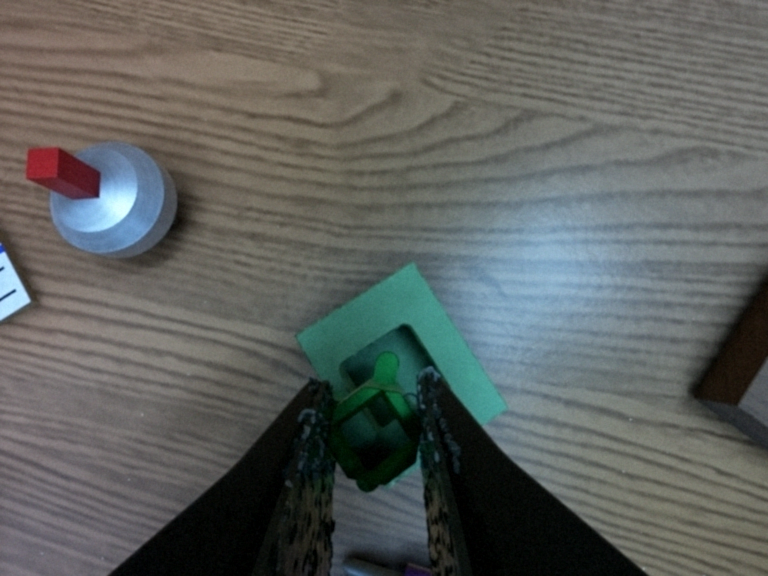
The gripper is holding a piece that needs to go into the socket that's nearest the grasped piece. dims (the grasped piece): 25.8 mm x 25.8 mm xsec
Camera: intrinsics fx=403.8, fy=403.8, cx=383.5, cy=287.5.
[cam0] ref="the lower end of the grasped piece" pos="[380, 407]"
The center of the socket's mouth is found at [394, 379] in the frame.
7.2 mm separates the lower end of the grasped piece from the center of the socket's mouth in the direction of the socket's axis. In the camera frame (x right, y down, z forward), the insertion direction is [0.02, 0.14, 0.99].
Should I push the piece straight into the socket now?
Not yet. Swing the piece's tail end 2 deg toward the bottom of the picture, pivoting on its leading end. Turn it 3 deg clockwise, as seen from its tail end. Move the piece 4.4 mm right and 7.8 mm toward the top of the picture. Then guide it straight in.
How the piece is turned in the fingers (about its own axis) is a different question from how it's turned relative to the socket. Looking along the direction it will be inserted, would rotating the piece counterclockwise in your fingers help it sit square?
No
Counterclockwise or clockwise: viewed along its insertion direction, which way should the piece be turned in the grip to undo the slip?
It should be turned clockwise in the grip.
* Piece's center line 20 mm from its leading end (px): [378, 416]
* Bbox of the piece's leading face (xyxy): [323, 349, 439, 469]
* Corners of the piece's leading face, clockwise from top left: [323, 397], [390, 349], [439, 418], [370, 469]
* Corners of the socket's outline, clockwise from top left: [334, 366], [407, 319], [455, 394], [380, 442]
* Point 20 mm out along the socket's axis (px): [394, 386]
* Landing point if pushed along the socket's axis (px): [381, 404]
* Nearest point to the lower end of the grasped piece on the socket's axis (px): [394, 381]
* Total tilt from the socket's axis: 2 deg
